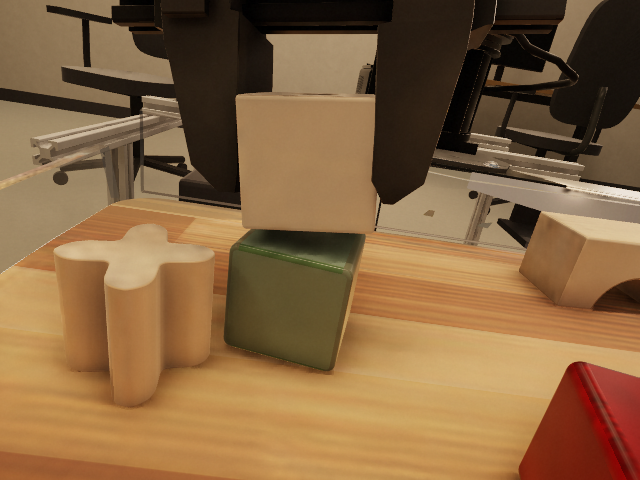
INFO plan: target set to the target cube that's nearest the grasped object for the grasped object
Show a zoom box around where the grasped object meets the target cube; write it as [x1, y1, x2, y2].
[200, 40, 450, 290]
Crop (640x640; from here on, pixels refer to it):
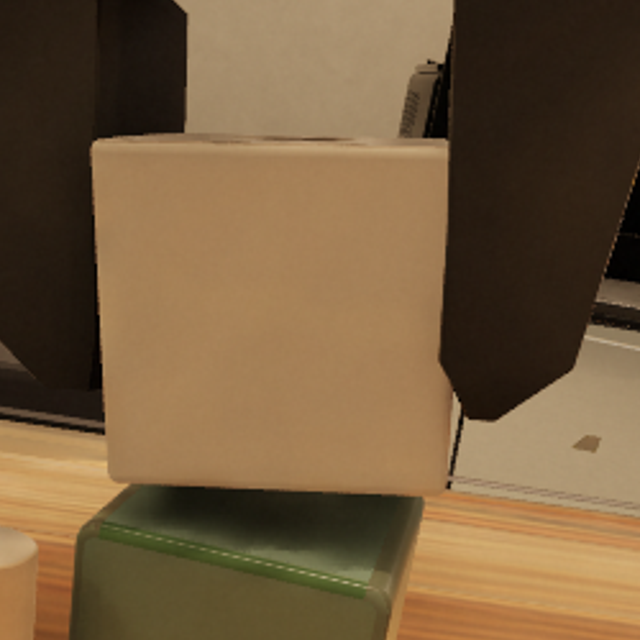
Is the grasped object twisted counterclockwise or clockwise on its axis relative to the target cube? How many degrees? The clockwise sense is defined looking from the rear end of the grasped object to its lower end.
8 deg counterclockwise
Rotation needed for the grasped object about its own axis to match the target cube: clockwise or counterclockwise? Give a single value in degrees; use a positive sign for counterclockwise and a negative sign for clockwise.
-8
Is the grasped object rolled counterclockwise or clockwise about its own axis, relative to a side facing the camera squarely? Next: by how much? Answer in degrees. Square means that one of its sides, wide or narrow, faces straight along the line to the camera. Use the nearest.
5 deg clockwise
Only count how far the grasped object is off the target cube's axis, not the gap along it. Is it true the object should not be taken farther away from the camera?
Yes
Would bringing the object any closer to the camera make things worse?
No
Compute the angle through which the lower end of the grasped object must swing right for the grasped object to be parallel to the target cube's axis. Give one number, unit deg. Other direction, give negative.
-8
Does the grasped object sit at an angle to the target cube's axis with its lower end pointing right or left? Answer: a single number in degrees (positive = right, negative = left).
8
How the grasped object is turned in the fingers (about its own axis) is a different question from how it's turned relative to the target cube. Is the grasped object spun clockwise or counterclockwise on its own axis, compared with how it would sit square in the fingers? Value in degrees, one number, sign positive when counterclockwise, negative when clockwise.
7
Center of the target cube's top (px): (270, 500)
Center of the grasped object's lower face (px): (289, 443)
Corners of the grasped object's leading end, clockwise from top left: (170, 400), (433, 410), (446, 500), (105, 485)
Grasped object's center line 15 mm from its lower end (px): (291, 294)
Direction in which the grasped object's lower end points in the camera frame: [-0.02, 0.93, 0.36]
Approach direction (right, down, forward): [-0.15, 0.91, 0.38]
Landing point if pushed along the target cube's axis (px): (282, 490)
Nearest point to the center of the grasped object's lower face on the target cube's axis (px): (277, 452)
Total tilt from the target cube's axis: 8 deg
